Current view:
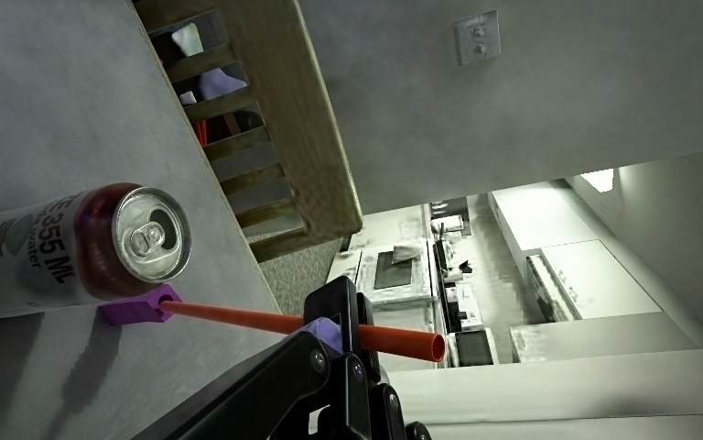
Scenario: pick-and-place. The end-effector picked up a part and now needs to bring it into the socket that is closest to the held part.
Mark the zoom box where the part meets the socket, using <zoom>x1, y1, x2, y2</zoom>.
<zoom>110, 270, 210, 370</zoom>
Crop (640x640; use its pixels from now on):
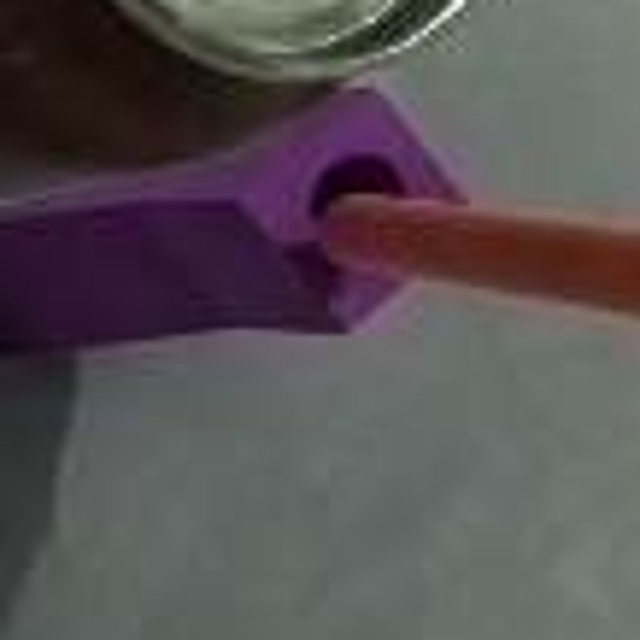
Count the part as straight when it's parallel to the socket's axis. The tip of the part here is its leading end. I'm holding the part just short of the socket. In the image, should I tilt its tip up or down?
Down
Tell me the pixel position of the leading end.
(353, 229)
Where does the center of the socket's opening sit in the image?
(359, 201)
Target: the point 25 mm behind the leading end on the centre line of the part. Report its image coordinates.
(434, 241)
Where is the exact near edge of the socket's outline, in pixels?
(311, 201)
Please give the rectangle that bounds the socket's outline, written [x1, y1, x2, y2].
[311, 154, 405, 247]
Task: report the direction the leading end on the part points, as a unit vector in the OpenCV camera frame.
[-0.71, 0.11, 0.69]
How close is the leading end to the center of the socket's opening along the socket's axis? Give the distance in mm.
4 mm
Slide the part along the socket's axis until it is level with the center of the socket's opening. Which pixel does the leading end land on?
(337, 229)
